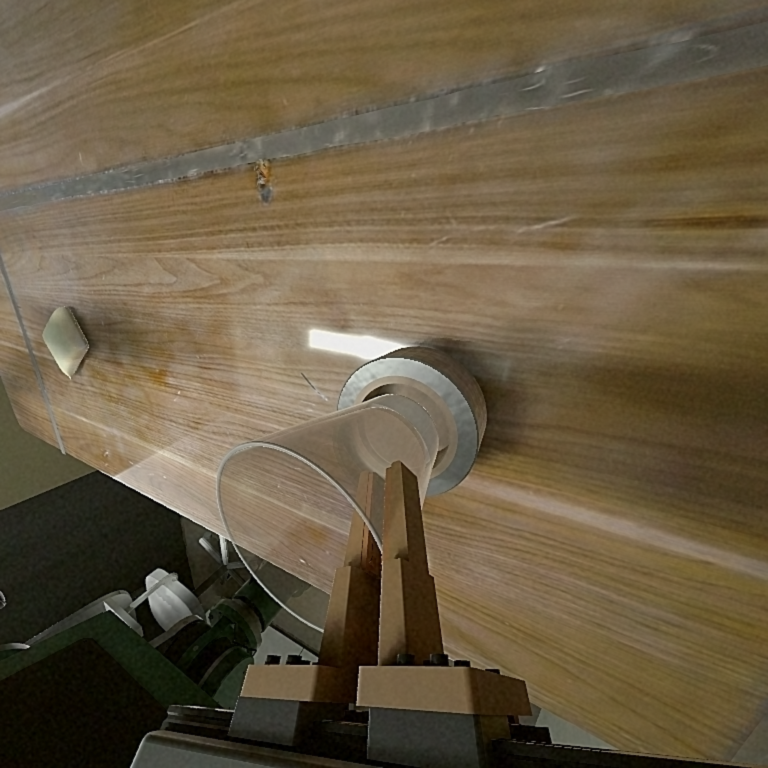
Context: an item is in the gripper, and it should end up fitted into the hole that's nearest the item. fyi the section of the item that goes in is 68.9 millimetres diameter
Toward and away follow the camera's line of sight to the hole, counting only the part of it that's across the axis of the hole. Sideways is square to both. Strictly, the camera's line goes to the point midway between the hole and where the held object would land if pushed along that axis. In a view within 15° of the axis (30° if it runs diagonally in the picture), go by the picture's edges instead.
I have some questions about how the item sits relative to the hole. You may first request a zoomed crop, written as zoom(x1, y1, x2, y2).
zoom(240, 300, 540, 600)
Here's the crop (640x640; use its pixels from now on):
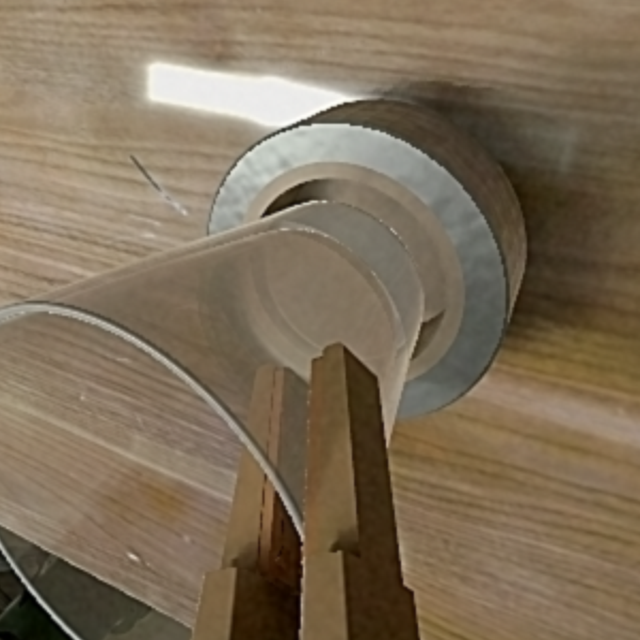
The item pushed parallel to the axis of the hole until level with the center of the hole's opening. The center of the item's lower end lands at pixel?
[342, 279]
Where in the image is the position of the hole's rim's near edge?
[406, 208]
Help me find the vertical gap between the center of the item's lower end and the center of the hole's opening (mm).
3.3
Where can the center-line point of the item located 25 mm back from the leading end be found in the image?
[304, 319]
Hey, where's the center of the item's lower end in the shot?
[339, 283]
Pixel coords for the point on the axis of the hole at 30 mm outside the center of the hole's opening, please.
[304, 320]
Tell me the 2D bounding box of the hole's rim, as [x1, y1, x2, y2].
[250, 178, 446, 373]
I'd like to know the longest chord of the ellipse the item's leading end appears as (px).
180
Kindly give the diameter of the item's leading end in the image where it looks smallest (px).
143
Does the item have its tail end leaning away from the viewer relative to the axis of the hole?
Yes
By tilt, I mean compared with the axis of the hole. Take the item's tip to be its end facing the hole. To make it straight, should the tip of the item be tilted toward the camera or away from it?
The tip should be tilted 3° away from the camera.
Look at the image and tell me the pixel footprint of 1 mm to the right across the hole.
3.0
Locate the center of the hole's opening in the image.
[342, 279]
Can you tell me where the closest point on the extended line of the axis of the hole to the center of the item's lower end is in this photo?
[338, 283]
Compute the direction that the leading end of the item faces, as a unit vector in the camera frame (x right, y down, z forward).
[0.46, -0.30, 0.84]
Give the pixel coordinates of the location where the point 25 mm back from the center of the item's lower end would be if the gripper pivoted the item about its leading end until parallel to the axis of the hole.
[307, 317]
